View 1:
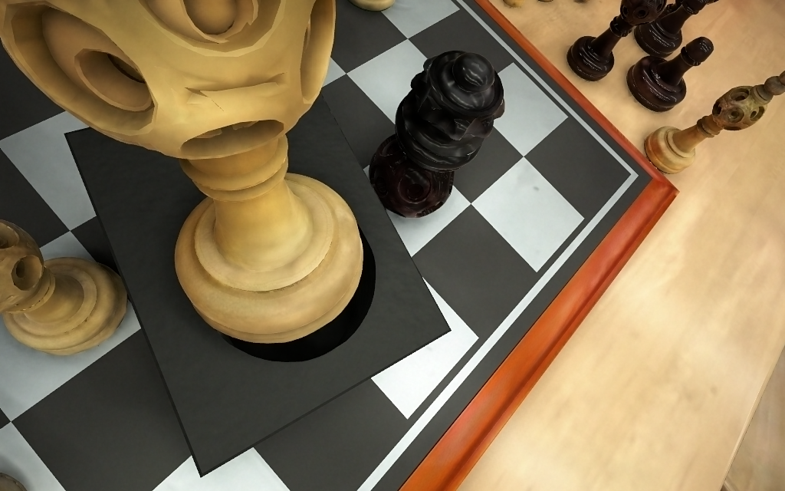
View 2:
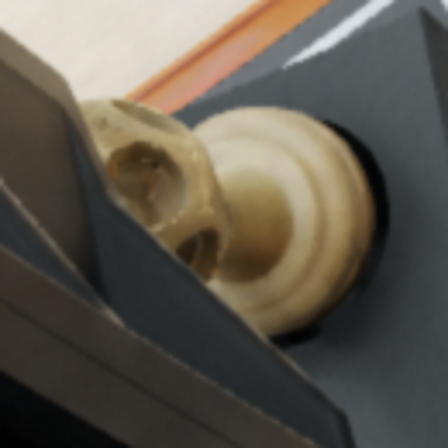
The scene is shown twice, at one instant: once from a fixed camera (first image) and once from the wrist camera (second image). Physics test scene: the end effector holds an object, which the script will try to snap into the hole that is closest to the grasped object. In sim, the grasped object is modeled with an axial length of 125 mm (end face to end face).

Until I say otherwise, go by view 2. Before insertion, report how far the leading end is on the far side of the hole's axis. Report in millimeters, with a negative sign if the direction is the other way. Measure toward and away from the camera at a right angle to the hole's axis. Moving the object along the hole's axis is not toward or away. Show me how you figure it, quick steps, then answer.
View 2: leading end at (267, 223), hole at (276, 233)
View 1: leading end at (279, 261), hole at (292, 271)
Let g be the gap along the axis, d the offset away from view 2's camera, and s the offset downward in view 2
s ≈ -0.8 mm
In view 2 it looks 2.1 mm out along the axis: 0.57 g + 0.82 d = 2.1
In view 1 it looks -2.9 mm across the axis (right is positive): 0.97 d + 0.23 s = -2.9
Solving: g = 7.7 mm, d = -2.8 mm
Final answer: -2.8
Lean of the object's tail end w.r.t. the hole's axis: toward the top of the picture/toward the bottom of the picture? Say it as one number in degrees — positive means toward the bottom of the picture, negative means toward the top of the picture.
10
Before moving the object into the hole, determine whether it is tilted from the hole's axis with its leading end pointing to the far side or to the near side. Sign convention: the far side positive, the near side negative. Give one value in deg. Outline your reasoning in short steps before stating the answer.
Leading end at (267, 223)
30 mm back along its center line: (181, 220)
If it were straight, that would be at (163, 166)
The difference has a component of 37.1 px to the near side
At about 5.4 px/mm, that's 37.1 / 5.4 = 6.9 mm
Its tail end leans asin(6.9 / 30) = 13° that way, so its leading end points to the far side
Final answer: 13
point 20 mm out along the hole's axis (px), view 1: (294, 243)
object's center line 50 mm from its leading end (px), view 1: (198, 28)
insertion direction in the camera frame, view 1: [-0.25, 0.32, 0.91]
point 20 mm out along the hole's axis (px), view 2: (212, 199)
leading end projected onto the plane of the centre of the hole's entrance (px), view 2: (290, 235)
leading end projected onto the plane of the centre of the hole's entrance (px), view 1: (279, 271)
